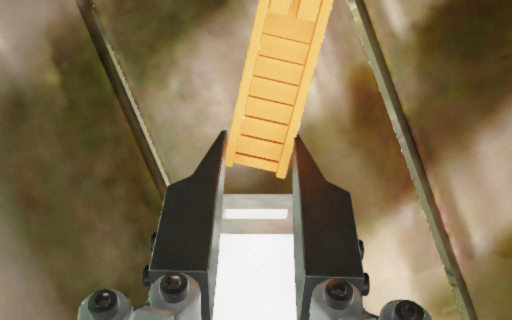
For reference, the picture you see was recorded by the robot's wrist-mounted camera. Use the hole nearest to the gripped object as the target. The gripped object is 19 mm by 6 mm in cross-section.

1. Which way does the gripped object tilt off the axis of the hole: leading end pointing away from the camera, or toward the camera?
Away
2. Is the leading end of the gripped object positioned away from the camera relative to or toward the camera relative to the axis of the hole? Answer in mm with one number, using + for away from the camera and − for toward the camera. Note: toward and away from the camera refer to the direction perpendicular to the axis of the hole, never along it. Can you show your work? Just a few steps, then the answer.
Leading end at (254, 169), hole at (255, 213)
Gap along the axis ≈ 13.9 mm
Pushed straight in, it lands at (256, 210)
Its miss has a component of 3.0 px away from the camera
Scale that way ≈ 1.43 px/mm
Offset = 3.0 / 1.43 = 2.1 mm
So: 2.1
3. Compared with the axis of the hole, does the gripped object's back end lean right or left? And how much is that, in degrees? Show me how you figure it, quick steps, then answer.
Leading end at (254, 169)
30 mm back along its center line: (277, 73)
If it were straight, that would be at (248, 69)
The difference has a component of 28.4 px right
At about 3.57 px/mm, that's 28.4 / 3.57 = 8.0 mm
Its back end leans asin(8.0 / 30) = 15° that way, so its leading end points left
So: 15° right
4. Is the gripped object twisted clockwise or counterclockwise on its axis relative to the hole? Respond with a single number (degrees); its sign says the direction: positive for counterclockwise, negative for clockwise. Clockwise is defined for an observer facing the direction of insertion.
4
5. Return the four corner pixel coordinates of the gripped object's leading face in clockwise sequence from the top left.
(224, 158), (284, 171), (285, 180), (222, 166)
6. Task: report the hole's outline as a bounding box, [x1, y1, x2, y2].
[221, 208, 288, 218]
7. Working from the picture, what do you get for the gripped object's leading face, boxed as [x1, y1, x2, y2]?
[222, 158, 285, 180]
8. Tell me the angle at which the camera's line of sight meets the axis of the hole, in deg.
64
